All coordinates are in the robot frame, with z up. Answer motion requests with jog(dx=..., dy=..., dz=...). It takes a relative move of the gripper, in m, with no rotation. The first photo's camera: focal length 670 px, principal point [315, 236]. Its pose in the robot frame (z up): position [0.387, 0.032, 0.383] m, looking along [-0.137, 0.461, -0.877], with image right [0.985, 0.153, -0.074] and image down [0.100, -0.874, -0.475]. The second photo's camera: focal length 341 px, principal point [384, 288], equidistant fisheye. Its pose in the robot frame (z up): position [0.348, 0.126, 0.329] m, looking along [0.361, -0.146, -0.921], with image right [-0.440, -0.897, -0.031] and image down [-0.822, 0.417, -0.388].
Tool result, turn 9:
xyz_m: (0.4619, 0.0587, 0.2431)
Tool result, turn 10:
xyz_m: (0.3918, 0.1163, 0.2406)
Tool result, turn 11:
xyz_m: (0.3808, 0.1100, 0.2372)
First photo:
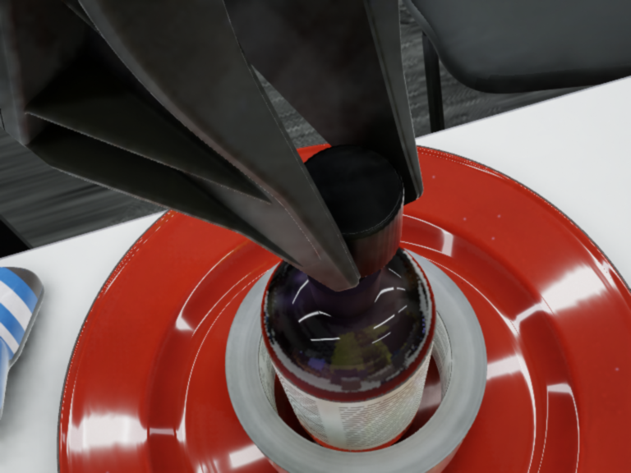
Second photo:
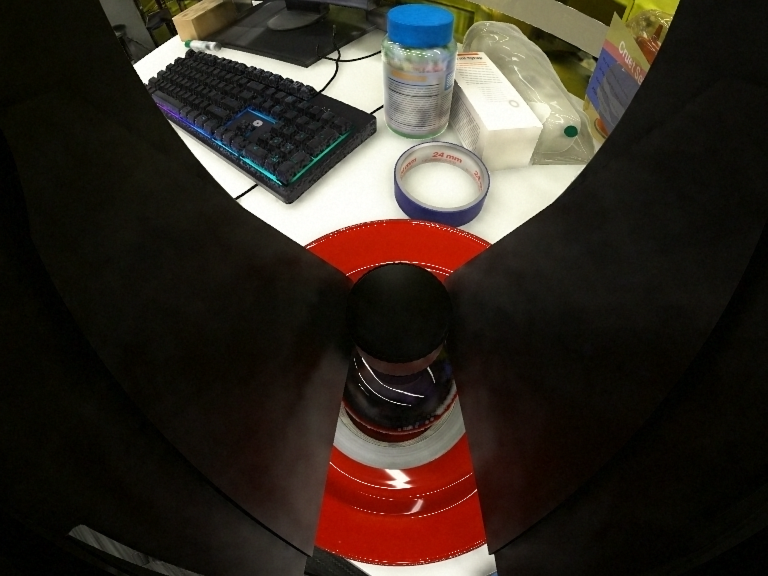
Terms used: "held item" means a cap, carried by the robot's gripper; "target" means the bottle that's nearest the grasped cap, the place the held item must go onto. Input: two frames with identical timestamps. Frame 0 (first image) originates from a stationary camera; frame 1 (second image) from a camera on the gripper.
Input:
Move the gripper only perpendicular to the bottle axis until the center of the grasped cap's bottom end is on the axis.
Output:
jog(dx=-0.0025, dy=0.0012, dz=0.0000)
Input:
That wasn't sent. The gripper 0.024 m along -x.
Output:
jog(dx=-0.0240, dy=0.0000, dz=0.0000)
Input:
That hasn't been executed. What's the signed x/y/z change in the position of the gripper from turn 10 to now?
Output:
(-0.0110, -0.0063, -0.0034)
